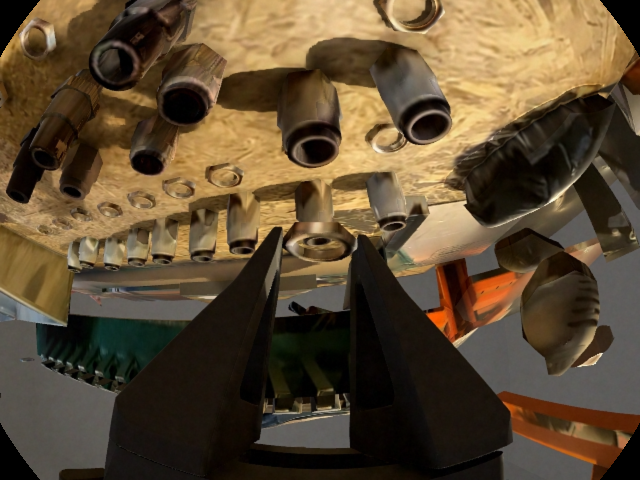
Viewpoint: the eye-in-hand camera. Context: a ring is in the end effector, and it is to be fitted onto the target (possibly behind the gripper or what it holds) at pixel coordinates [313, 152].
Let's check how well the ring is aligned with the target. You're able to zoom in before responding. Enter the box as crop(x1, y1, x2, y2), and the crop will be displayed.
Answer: crop(210, 90, 430, 310)
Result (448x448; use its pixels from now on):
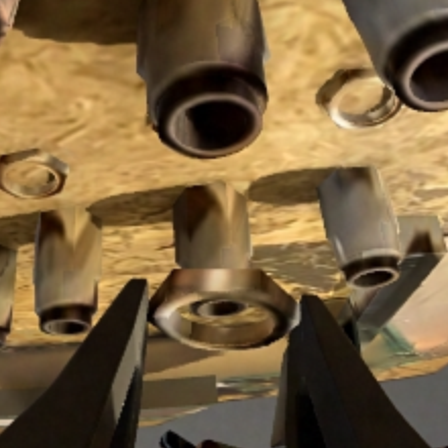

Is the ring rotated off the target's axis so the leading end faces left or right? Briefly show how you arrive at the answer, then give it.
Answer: Leading end at [222, 305]
10 mm back along its center line: [219, 355]
If it were straight, that would be at [228, 357]
The difference has a component of 8.0 px left
At about 5.64 px/mm, that's 8.0 / 5.64 = 1.4 mm
Its rear end leans asin(1.4 / 10) = 8° that way, so its leading end points right
Answer: right

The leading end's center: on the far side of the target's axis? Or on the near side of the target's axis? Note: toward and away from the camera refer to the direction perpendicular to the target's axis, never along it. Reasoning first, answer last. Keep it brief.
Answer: Leading end at [222, 305], target at [210, 127]
Gap along the axis ≈ 34.2 mm
Pushed straight on, it lands at [208, 155]
Its miss has a component of 27.3 px to the far side
Scale that way ≈ 2.96 px/mm
Offset = 27.3 / 2.96 = 9.2 mm
Answer: far side

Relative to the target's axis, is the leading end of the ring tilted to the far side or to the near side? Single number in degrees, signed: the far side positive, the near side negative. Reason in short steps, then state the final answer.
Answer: If it were straight, the ring would be seen about 70° from end-on
It's seen about 63° from end-on
Its rear end leans 70 - 63 = 7° to the near side, so its leading end points to the far side
Answer: +7

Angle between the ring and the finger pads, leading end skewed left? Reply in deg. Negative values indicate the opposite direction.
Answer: 0

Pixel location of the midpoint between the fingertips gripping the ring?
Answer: [222, 308]

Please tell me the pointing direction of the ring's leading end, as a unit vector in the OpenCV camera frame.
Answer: [0.05, -0.89, 0.46]

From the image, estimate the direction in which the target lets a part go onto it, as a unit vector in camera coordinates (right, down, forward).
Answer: [-0.09, -0.93, 0.35]

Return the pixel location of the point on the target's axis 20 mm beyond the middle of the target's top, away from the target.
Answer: [219, 212]
